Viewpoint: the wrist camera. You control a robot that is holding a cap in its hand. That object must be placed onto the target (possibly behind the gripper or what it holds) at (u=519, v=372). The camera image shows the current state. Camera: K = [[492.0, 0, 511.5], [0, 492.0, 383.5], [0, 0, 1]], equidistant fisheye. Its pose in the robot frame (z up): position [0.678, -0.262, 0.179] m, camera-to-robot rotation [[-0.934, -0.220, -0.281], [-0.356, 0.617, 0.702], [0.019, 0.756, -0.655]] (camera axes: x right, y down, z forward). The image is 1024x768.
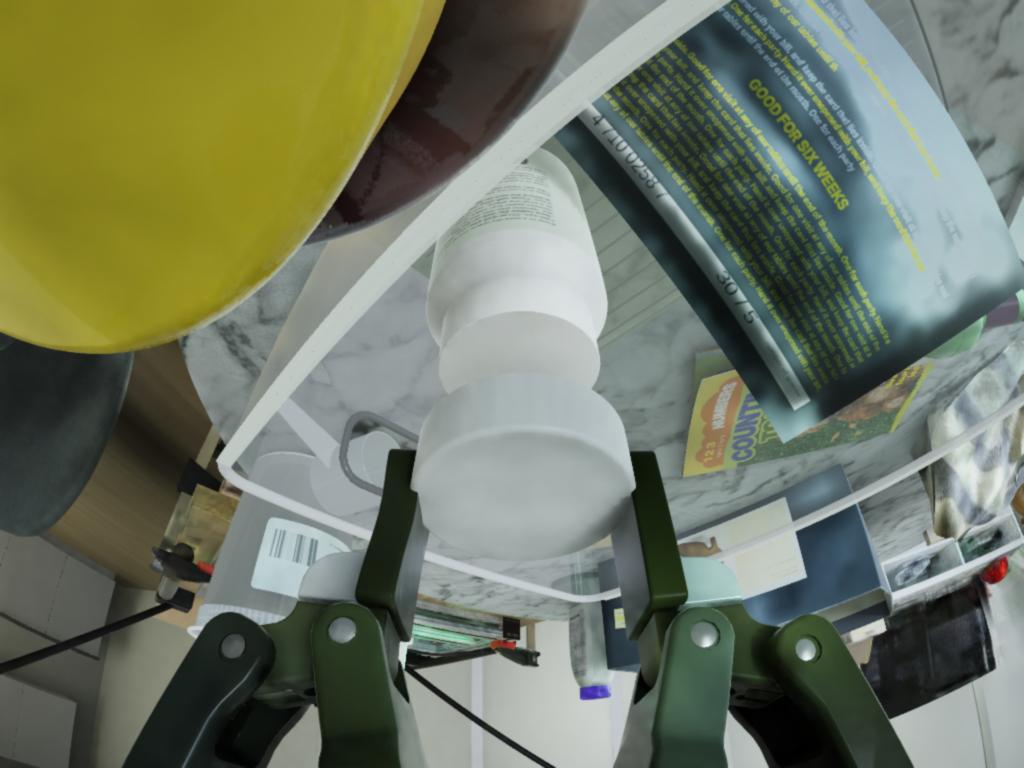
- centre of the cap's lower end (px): [522, 452]
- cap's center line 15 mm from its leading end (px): [523, 505]
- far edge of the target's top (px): [521, 421]
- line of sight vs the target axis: 48°
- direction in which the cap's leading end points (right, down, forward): [0.01, -0.64, 0.77]
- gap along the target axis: 22 mm
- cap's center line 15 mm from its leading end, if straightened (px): [524, 511]
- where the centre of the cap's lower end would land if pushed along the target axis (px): [519, 378]
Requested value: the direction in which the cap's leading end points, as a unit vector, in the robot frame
[-0.08, 0.14, -0.99]
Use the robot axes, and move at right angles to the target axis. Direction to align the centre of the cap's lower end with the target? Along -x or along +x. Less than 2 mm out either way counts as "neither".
neither
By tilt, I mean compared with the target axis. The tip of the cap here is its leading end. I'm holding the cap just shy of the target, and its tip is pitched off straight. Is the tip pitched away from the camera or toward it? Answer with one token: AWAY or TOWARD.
AWAY
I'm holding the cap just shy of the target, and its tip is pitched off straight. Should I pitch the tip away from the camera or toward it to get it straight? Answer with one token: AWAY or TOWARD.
TOWARD
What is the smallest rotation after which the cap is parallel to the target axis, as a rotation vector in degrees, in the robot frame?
[-8, -5, 0]
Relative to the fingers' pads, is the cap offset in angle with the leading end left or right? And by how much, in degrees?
0°
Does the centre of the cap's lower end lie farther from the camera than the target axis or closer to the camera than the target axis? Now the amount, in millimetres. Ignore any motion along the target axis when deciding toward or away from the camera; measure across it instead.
farther, 2 mm
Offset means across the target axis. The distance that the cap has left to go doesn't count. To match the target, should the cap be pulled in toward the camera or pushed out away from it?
Pulled in
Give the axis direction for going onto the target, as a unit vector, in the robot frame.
[0.00, 0.00, -1.00]
